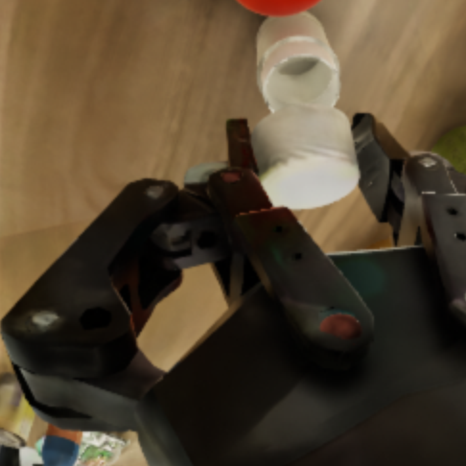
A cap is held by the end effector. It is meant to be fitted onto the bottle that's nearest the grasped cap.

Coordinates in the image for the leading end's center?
(300, 134)

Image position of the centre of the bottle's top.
(301, 90)

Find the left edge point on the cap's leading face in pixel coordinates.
(251, 143)

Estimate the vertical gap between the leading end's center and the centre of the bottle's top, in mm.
28.8

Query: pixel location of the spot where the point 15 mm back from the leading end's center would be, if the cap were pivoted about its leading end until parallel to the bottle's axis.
(305, 161)

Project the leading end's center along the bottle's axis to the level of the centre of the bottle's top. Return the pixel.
(293, 92)

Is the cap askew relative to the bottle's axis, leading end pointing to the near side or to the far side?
Near side

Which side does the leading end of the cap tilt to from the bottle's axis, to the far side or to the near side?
Near side
